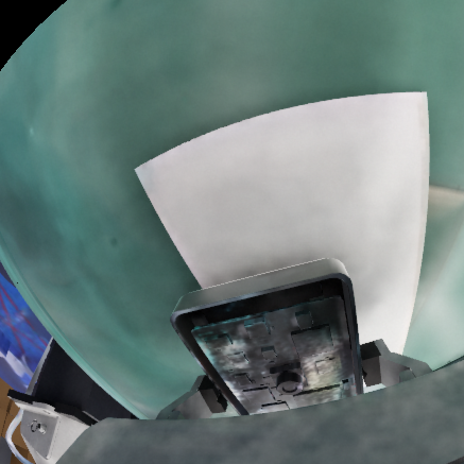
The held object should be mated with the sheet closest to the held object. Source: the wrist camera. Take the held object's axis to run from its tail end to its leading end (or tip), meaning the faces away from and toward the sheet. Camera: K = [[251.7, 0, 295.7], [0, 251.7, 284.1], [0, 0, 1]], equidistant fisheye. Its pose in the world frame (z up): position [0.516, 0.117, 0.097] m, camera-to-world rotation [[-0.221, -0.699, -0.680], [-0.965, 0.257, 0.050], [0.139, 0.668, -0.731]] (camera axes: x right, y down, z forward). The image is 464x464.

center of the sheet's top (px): (330, 324)
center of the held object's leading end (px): (288, 363)
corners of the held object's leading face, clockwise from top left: (178, 293), (338, 253), (359, 400), (261, 419)
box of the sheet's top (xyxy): [132, 91, 427, 405]
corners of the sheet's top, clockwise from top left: (132, 166), (427, 91), (397, 376), (287, 405)
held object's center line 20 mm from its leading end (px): (290, 392)
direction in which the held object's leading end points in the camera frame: [-0.07, -0.53, 0.85]
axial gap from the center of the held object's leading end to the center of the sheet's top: 22 mm
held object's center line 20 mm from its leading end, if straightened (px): (293, 395)
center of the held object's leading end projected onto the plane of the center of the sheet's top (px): (284, 332)
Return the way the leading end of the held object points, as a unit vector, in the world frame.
[-0.20, -0.03, -0.98]
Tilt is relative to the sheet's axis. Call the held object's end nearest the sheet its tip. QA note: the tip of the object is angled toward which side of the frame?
Right
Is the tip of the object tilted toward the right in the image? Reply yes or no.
yes
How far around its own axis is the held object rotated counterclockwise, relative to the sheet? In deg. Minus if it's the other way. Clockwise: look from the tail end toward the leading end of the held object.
0
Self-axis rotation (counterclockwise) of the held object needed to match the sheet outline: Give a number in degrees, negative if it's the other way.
0
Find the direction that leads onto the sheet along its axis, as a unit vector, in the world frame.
[0.00, 0.00, -1.00]
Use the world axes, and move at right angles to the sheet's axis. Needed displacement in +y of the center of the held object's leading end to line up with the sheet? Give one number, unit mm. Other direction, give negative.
-29
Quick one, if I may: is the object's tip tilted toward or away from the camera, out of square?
Away
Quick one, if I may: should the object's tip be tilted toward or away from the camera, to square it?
Toward
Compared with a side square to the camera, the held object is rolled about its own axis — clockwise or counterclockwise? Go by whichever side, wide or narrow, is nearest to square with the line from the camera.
counterclockwise
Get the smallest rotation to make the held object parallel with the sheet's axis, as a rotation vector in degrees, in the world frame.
[2, -11, 0]
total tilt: 11°
